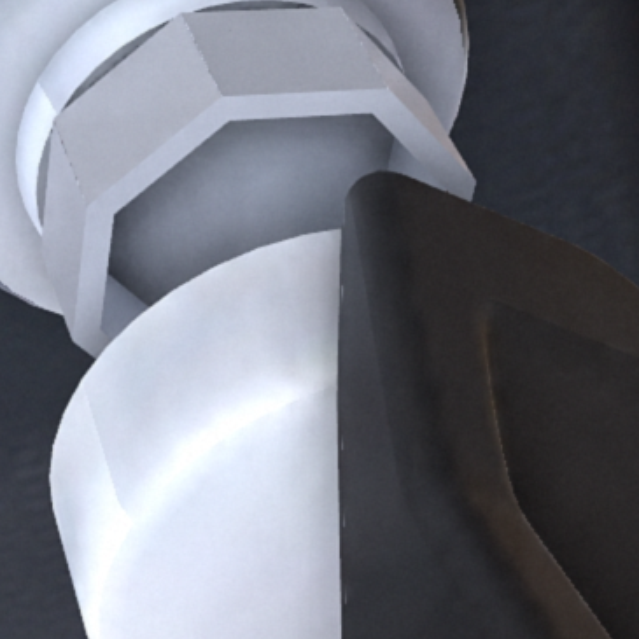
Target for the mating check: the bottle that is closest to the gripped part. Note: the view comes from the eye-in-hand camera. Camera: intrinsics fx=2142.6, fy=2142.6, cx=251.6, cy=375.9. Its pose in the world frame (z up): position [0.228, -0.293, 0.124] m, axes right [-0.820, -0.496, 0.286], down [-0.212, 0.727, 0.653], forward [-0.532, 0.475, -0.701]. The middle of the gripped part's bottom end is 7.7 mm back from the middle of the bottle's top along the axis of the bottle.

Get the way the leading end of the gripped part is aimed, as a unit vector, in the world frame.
[-0.03, -0.03, -1.00]

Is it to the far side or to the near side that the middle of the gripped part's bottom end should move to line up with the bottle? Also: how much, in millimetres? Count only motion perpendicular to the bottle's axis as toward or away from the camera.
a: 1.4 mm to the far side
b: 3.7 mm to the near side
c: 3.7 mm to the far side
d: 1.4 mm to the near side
b

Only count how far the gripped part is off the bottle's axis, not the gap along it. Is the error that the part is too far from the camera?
Yes

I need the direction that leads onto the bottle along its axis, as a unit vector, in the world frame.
[0.00, 0.00, -1.00]

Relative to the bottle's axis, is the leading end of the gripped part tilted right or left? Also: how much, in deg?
2° right

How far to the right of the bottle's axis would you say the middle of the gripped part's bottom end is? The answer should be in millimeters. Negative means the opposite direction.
-1.5

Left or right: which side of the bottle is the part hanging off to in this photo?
left

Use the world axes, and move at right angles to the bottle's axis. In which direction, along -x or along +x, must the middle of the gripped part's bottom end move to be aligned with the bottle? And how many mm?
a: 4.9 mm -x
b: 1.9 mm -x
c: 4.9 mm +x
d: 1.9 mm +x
d
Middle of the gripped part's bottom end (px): (314, 421)
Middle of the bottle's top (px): (274, 261)
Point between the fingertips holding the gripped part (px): (354, 439)
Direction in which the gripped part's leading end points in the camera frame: [-0.25, -0.67, 0.70]
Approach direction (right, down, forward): [-0.29, -0.65, 0.70]
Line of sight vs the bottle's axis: 43°
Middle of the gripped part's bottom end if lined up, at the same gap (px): (321, 360)
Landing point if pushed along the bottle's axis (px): (269, 321)
